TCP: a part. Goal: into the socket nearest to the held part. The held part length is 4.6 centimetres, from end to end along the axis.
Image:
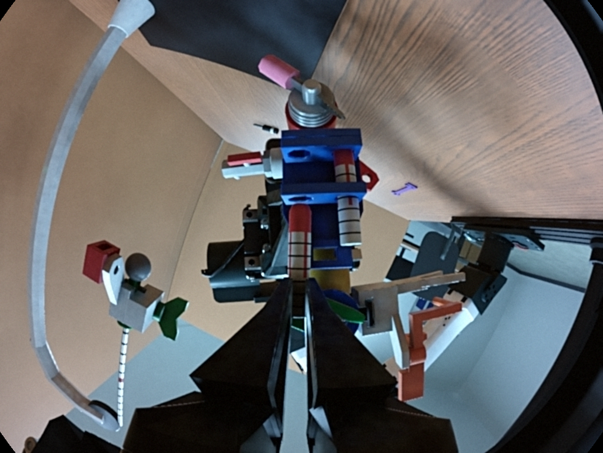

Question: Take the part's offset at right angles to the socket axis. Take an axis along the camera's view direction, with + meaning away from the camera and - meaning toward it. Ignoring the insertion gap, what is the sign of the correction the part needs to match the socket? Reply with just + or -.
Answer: +

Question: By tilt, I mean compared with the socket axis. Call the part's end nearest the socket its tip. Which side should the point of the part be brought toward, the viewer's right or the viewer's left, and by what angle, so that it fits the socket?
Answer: The viewer's left, 4°

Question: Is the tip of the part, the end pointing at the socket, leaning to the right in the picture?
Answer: Yes
